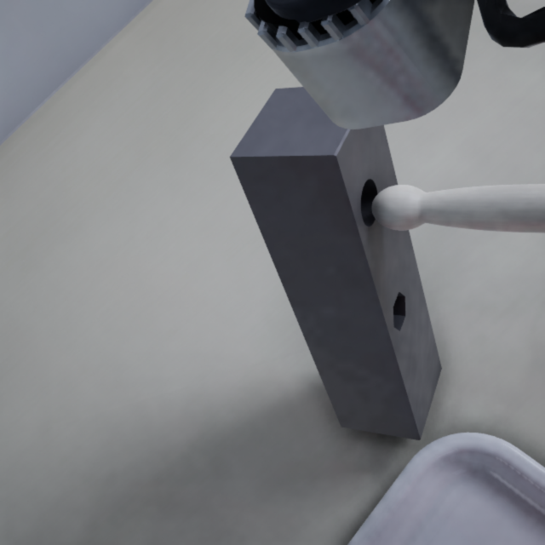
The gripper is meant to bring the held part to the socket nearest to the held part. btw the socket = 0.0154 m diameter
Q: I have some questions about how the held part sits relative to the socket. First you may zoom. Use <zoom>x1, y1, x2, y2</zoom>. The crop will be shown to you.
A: <zoom>330, 60, 540, 270</zoom>
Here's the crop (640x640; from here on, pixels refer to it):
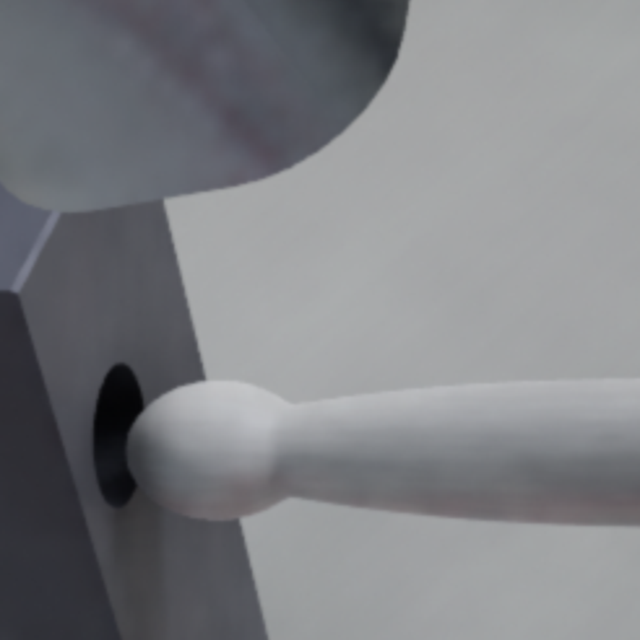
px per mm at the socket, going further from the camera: 3.4
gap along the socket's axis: 0.1 mm
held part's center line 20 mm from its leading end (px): (312, 451)
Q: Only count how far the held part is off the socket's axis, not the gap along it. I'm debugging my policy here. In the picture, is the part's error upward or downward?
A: Downward
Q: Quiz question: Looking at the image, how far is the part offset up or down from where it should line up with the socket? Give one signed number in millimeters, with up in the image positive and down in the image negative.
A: -1.5 mm
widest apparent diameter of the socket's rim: 145 px
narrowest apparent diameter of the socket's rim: 52 px
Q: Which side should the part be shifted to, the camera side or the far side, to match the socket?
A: The camera side, 2.6 mm.
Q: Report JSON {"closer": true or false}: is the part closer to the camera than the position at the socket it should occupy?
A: {"closer": false}
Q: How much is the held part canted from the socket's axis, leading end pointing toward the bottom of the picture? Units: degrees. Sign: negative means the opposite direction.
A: +0.6
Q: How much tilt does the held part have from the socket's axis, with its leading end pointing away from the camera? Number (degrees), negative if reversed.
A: +0.2
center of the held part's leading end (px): (129, 450)
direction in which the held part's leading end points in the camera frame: [-0.88, -0.05, 0.48]
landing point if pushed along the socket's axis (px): (128, 449)
